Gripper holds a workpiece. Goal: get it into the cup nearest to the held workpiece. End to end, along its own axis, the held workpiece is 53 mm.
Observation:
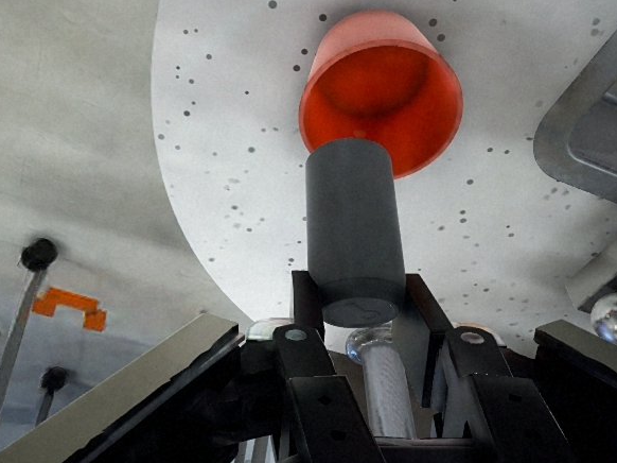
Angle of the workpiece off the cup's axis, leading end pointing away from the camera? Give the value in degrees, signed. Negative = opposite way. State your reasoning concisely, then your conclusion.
If it were straight, the workpiece would be seen about 37° from end-on
It's seen about 52° from end-on
Its back end leans 52 - 37 = 15° further from the camera, so its leading end points nearer to the camera
Final answer: -15

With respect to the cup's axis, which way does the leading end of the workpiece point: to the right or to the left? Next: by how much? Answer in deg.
Right, 2°

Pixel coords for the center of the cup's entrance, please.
[379, 118]

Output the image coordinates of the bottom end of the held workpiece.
[347, 161]

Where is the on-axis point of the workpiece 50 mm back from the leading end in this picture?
[358, 303]

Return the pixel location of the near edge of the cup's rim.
[372, 47]

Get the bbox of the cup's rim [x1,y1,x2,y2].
[303, 46, 457, 178]

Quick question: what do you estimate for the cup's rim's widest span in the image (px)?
156 px

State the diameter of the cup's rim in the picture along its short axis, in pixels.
130 px

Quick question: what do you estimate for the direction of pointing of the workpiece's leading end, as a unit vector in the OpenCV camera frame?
[0.00, -0.86, 0.51]

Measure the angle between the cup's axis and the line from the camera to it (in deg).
33°

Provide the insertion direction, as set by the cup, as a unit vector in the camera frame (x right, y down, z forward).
[0.03, -0.69, 0.72]

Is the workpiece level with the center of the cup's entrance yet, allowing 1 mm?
No

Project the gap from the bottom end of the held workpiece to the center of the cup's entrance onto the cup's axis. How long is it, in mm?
22.4 mm

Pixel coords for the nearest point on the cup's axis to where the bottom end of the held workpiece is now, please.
[386, 156]

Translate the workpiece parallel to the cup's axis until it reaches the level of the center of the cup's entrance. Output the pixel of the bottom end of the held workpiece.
[344, 123]

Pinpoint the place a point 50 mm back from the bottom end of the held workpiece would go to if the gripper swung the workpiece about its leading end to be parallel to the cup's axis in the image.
[357, 275]
